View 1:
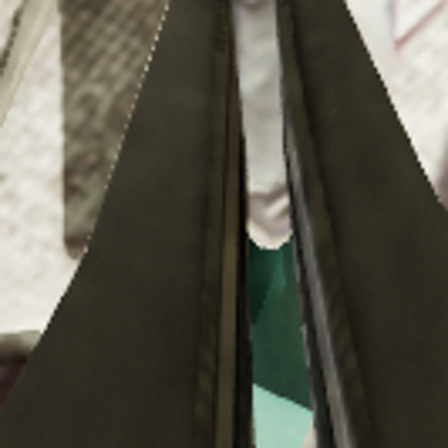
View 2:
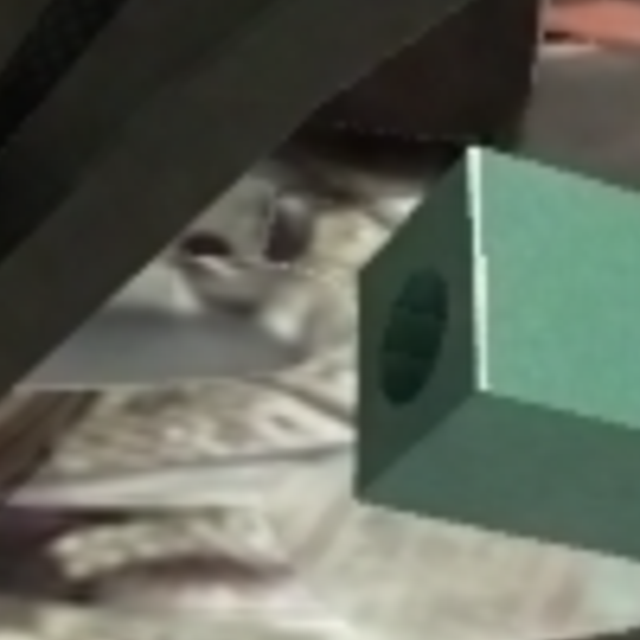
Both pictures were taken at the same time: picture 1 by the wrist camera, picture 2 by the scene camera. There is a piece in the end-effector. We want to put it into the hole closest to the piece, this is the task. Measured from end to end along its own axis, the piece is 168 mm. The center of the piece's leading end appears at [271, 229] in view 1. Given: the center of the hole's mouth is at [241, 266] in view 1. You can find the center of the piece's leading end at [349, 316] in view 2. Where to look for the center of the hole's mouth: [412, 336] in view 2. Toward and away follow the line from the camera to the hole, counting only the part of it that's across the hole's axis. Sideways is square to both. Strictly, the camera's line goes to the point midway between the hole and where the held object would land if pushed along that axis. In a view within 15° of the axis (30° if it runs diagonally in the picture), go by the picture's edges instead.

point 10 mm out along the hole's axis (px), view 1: [255, 224]
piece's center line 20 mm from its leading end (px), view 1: [261, 116]
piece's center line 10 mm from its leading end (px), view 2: [226, 318]
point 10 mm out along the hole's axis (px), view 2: [288, 305]
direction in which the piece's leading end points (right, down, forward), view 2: [0.97, 0.03, 0.25]
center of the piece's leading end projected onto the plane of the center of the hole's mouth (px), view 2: [394, 328]
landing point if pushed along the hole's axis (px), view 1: [266, 245]
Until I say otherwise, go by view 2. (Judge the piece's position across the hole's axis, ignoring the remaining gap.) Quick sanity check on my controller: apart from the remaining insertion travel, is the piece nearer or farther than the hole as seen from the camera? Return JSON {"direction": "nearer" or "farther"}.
{"direction": "farther"}
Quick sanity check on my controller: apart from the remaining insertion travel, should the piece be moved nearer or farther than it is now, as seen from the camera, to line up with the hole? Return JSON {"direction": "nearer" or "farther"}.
{"direction": "nearer"}
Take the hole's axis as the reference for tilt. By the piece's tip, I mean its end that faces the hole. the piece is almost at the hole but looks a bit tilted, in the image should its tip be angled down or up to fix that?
its tip should be angled down.
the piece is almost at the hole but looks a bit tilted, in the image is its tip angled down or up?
its tip is angled up.
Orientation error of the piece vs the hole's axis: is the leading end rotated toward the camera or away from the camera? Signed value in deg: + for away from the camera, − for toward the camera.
6
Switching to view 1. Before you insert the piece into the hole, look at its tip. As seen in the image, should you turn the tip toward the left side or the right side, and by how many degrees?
The left side, 14 degrees
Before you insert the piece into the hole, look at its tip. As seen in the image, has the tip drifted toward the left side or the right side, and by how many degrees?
The right side, 14 degrees
